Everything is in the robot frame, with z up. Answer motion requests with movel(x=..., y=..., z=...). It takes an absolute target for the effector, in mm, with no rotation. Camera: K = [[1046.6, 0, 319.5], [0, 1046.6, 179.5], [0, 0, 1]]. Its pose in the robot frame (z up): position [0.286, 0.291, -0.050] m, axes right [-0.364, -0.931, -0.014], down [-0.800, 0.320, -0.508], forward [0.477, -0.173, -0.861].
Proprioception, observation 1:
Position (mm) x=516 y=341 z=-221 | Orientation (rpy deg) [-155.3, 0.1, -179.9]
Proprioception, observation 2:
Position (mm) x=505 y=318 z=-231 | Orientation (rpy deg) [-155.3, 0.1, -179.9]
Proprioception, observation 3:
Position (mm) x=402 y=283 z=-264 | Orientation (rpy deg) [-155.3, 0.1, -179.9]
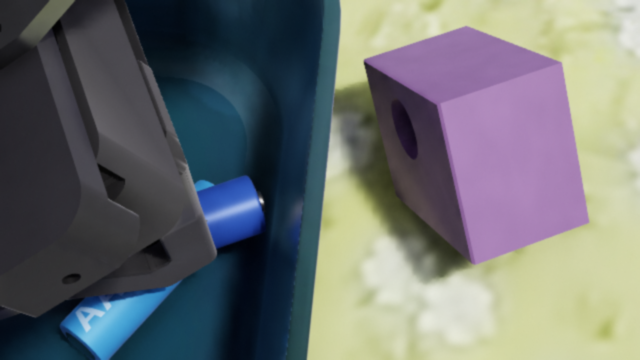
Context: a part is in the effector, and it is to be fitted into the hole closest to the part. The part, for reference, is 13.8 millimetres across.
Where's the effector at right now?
x=402 y=283 z=-264

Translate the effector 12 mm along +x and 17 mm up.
movel(x=414, y=283, z=-247)

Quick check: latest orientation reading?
[-155.3, 0.1, -179.9]

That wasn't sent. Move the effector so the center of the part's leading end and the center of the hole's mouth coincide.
movel(x=404, y=247, z=-257)

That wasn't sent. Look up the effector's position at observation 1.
x=516 y=341 z=-221
